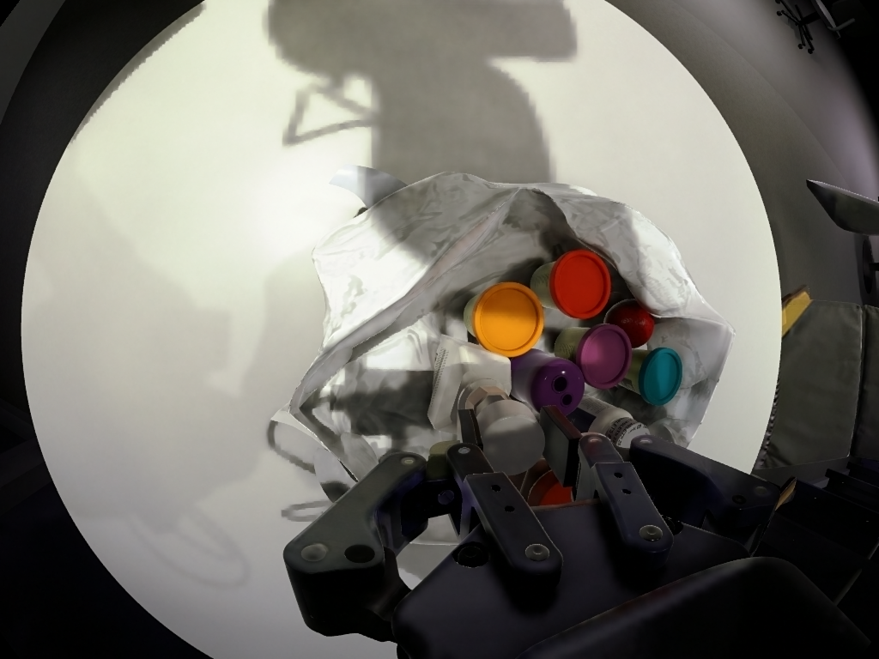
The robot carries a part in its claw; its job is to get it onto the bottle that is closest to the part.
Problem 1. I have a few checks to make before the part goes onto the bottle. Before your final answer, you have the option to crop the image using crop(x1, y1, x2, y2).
crop(440, 370, 570, 500)
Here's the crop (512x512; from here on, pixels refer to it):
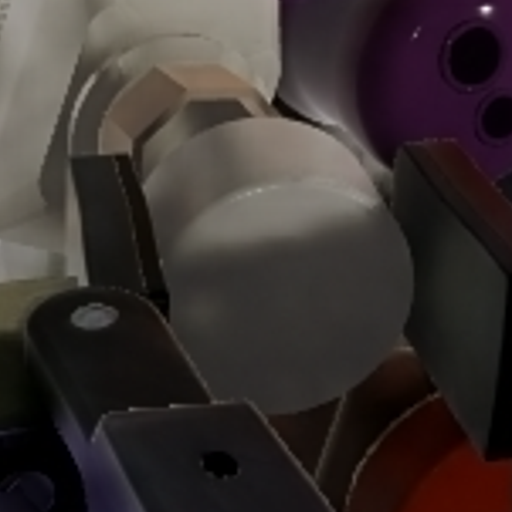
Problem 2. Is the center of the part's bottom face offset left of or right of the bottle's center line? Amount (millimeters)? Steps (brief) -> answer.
Leading end at (253, 235), bottle at (215, 174)
Gap along the axis ≈ 19.7 mm
Pushed straight on, it lands at (200, 185)
Its miss has a component of 14.2 px left
Scale that way ≈ 7.25 px/mm
Offset = 14.2 / 7.25 = 2.0 mm
Answer: left, 2.0 mm
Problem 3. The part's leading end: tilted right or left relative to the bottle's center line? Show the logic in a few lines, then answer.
Leading end at (253, 235)
10 mm back along its center line: (269, 271)
If it were straight, that would be at (284, 264)
The difference has a component of 14.0 px left
At about 8.33 px/mm, that's 14.0 / 8.33 = 1.7 mm
Its tail end leans asin(1.7 / 10) = 10° that way, so its leading end points right
Answer: right
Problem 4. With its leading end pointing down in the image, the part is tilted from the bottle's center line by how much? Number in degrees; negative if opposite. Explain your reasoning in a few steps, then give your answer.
Leading end at (253, 235)
10 mm back along its center line: (269, 271)
If it were straight, that would be at (284, 264)
The difference has a component of 6.6 px down in the image
At about 8.17 px/mm, that's 6.6 / 8.17 = 0.8 mm
Its tail end leans asin(0.8 / 10) = 5° that way, so its leading end points up in the image
Answer: -5
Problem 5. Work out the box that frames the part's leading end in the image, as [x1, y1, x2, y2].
[127, 117, 376, 345]
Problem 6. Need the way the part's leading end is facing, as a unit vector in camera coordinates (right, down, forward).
[-0.02, -0.16, 0.99]
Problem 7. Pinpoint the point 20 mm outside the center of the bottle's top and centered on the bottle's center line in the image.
(270, 223)
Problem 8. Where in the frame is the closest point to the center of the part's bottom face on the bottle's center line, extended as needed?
(269, 222)
